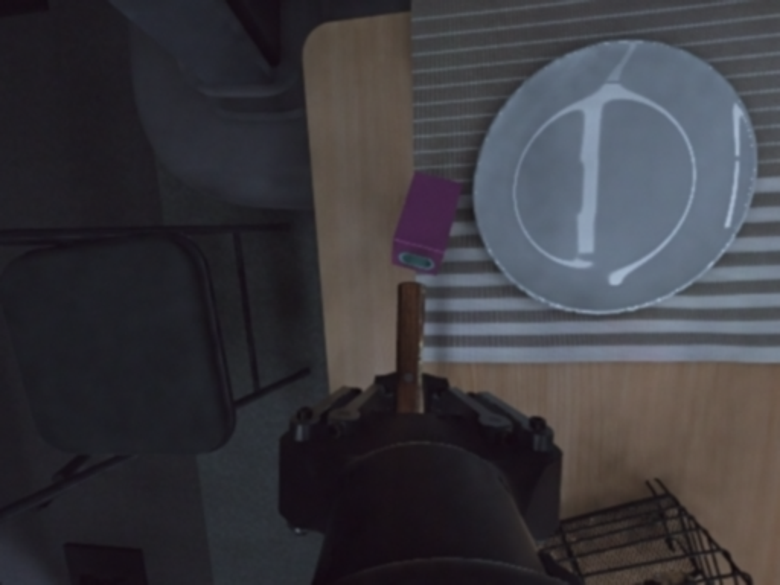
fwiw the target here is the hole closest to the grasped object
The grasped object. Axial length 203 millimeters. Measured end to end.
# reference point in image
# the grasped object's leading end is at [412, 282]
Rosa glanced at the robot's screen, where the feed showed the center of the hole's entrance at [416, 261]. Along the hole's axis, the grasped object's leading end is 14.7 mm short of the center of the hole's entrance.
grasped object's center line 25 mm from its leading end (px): [410, 318]
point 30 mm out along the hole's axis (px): [405, 300]
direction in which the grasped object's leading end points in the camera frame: [0.05, -0.99, 0.13]
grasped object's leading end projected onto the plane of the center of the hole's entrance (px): [417, 263]
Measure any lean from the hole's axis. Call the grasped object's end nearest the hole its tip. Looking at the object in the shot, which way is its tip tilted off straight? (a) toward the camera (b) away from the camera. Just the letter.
a
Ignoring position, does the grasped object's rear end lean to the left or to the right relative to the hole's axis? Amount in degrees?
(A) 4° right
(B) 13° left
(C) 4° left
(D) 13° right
D
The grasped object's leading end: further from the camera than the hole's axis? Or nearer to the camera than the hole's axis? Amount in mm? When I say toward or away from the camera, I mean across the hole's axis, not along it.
Can't tell exactly from this view: somewhere between 5.0 mm nearer and 5.0 mm further. A closer look or another angle would help.
